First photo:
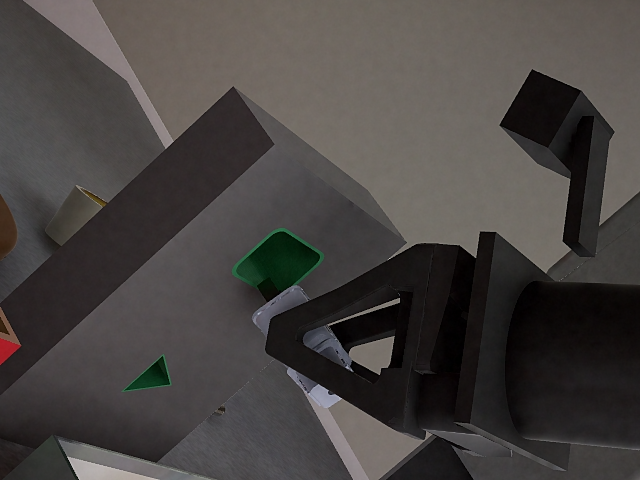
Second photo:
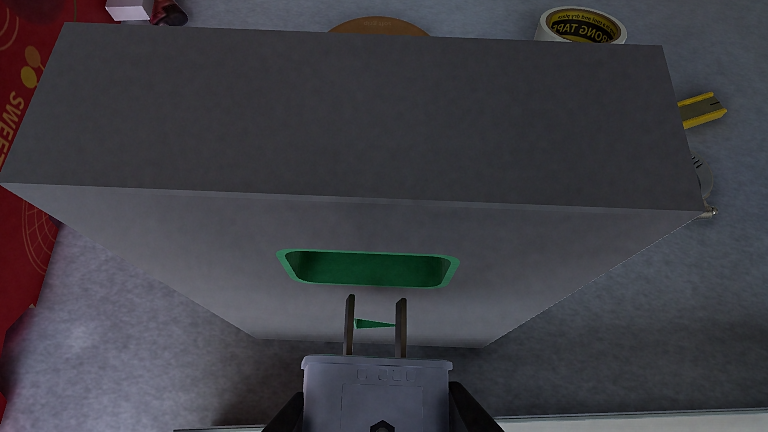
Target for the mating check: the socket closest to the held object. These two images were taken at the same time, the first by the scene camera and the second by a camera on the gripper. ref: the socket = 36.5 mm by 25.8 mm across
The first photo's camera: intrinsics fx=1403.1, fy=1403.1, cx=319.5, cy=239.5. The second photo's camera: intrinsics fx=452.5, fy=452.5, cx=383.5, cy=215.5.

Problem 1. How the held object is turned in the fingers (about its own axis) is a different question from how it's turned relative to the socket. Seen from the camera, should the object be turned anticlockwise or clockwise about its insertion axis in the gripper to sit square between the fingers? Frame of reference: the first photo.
Anticlockwise

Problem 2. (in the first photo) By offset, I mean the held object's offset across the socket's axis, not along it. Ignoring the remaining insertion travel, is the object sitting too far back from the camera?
Yes.

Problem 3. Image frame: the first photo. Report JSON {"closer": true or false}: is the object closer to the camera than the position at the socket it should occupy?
{"closer": false}

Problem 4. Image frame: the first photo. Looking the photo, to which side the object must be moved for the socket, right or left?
Right

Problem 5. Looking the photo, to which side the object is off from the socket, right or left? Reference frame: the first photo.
Left

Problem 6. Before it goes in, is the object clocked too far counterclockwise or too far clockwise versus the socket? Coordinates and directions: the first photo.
clockwise

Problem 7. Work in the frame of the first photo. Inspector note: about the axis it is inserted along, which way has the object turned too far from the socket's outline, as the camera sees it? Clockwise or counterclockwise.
clockwise

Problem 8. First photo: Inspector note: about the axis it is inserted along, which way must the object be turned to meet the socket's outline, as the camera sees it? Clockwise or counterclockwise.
counterclockwise
